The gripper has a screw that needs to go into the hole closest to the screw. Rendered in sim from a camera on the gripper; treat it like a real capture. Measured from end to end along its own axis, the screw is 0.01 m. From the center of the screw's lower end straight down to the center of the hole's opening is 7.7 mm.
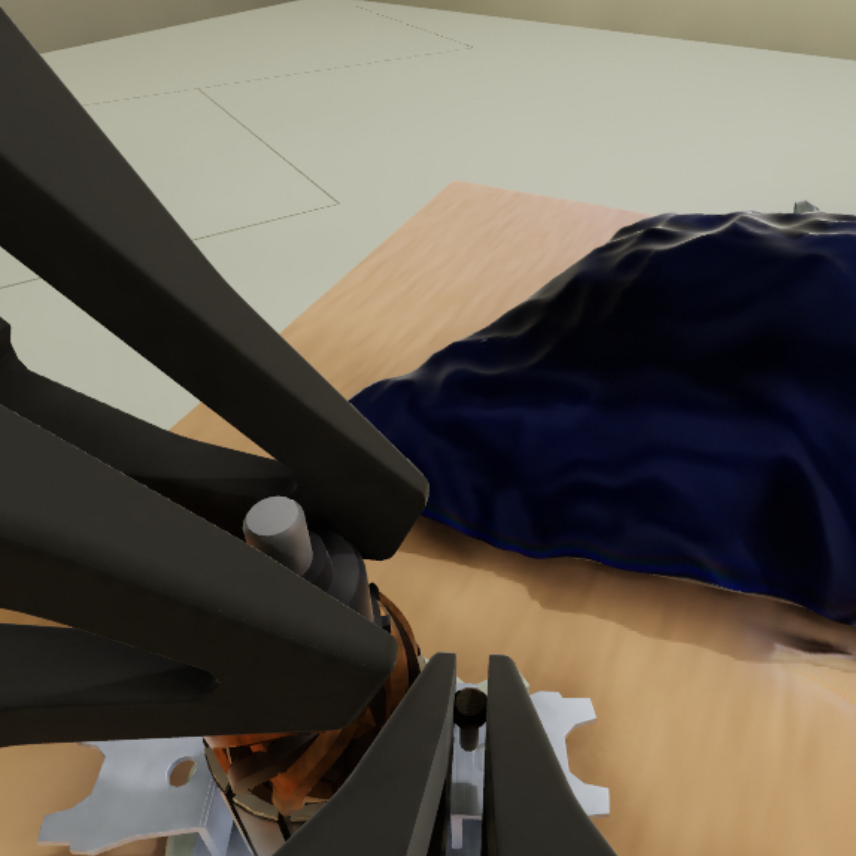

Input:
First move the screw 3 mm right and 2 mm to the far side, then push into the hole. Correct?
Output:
Not yet. Tilt the screw's top 6° to the near side, pivoting on its leading end. Then make that move, and guide it straight in.
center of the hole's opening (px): [487, 757]
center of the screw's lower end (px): [469, 743]
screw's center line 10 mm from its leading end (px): [470, 701]
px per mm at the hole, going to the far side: 7.1
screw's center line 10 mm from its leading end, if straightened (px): [468, 708]
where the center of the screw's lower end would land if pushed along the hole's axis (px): [469, 768]
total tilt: 6°
